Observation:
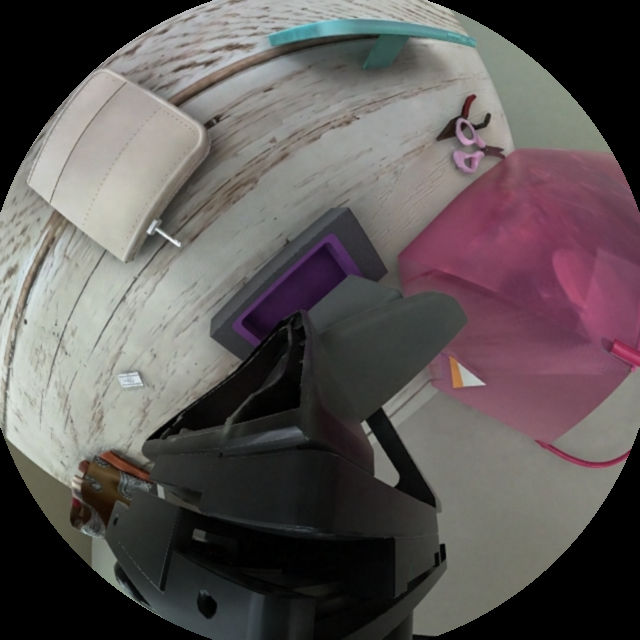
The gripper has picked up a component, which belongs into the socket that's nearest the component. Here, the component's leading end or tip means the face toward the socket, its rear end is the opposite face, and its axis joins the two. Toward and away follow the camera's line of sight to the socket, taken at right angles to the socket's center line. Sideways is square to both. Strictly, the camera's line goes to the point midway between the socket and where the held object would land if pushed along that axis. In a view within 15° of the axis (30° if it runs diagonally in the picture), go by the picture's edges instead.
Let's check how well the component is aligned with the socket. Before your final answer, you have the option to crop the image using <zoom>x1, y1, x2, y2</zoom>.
<zoom>200, 190, 420, 410</zoom>
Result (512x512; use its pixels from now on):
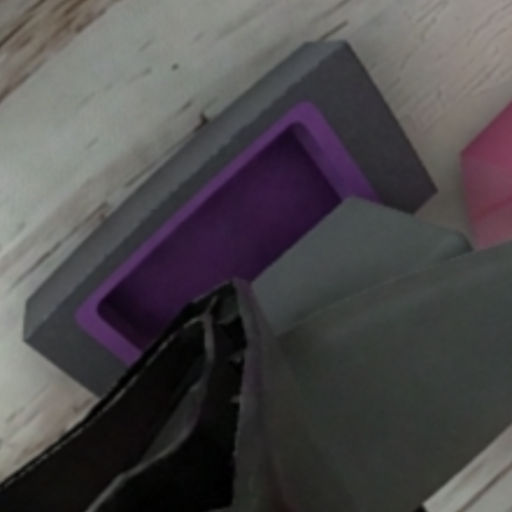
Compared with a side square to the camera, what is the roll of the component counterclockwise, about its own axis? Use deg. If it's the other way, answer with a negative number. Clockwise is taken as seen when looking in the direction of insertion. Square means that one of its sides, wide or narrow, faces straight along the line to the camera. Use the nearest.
-3
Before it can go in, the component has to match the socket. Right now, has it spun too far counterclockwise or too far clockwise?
clockwise
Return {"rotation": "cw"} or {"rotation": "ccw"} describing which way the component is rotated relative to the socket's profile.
{"rotation": "cw"}
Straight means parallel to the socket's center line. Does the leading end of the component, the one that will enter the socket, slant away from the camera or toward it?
away
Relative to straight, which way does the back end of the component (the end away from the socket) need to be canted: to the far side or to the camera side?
Far side
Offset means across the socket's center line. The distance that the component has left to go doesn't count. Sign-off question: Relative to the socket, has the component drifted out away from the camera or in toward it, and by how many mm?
Out away from the camera, 22 mm
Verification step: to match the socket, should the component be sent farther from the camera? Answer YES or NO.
NO
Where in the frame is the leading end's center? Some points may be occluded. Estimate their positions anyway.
(293, 318)
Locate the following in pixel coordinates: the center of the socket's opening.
(238, 260)
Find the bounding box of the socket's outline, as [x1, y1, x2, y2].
[91, 116, 371, 389]
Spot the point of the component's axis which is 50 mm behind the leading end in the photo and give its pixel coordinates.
(375, 402)
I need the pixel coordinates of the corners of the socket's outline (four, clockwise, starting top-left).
(91, 310), (298, 116), (371, 218), (187, 389)
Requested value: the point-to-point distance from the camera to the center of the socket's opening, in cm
14.6 cm
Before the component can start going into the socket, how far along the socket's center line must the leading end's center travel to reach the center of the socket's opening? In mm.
7 mm
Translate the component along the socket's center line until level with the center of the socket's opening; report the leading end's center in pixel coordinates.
(283, 308)
